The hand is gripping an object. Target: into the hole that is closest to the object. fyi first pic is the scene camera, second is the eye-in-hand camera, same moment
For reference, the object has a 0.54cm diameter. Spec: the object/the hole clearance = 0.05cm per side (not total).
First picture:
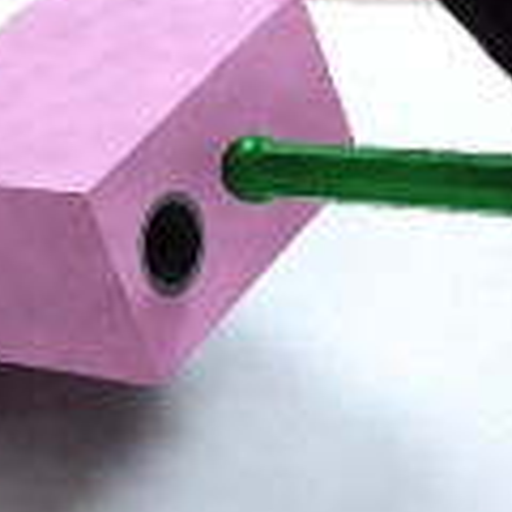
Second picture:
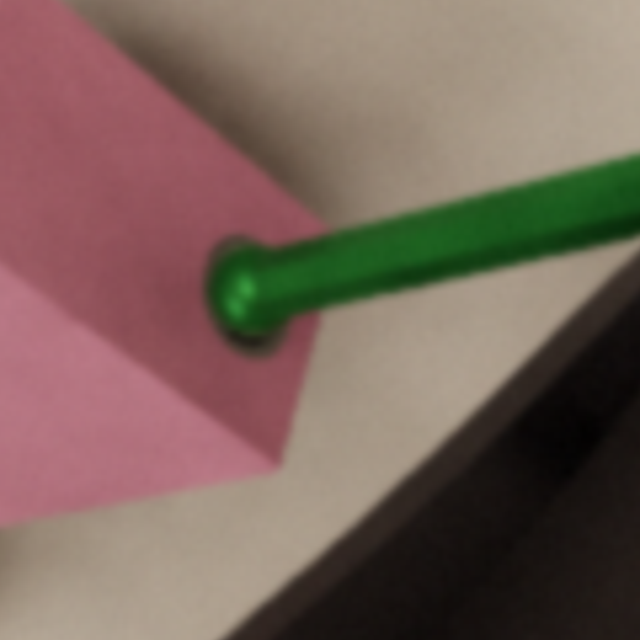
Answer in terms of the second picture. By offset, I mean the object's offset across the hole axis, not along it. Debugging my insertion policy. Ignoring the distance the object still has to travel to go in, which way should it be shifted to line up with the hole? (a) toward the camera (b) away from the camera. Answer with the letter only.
b
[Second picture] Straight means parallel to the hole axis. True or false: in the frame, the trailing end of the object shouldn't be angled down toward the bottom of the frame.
True
